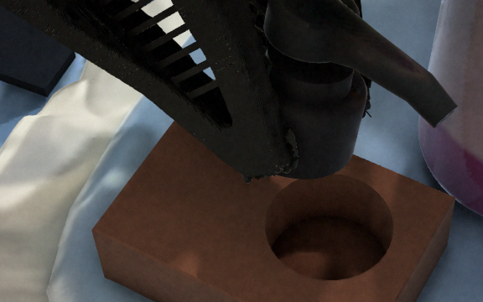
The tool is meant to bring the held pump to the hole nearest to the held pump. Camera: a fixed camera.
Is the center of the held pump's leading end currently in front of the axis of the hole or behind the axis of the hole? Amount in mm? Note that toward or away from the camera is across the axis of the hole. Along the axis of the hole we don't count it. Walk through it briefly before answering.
Lower end at x=291, y=136, hole at x=328, y=225
Gap along the axis ≈ 31.0 mm
Pushed straight in, it lands at x=293, y=207
Its miss has a component of 17.5 px away from the viewer
Scale that way ≈ 3.18 px/mm
Offset = 17.5 / 3.18 = 5.5 mm
Final answer: Behind, 5.5 mm

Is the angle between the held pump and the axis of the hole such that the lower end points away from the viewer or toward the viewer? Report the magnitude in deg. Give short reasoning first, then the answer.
Lower end at x=291, y=136
30 mm back along its center line: x=314, y=38
If it were straight, that would be at x=289, y=55
The difference has a component of 20.7 px away from the viewer
At about 3.35 px/mm, that's 20.7 / 3.35 = 6.2 mm
Its top leans asin(6.2 / 30) = 12° that way, so its lower end points toward the viewer
Final answer: Toward, 12°

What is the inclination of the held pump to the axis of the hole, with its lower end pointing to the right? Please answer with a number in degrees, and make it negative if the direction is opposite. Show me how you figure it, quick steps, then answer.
Lower end at x=291, y=136
30 mm back along its center line: x=314, y=38
If it were straight, that would be at x=289, y=55
The difference has a component of 24.8 px to the right
At about 4.45 px/mm, that's 24.8 / 4.45 = 5.6 mm
Its top leans asin(5.6 / 30) = 11° that way, so its lower end points to the left
Final answer: -11
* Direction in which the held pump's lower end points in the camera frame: [-0.14, 0.73, 0.67]
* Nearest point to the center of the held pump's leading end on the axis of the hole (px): x=330, y=154
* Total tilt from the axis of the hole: 16°
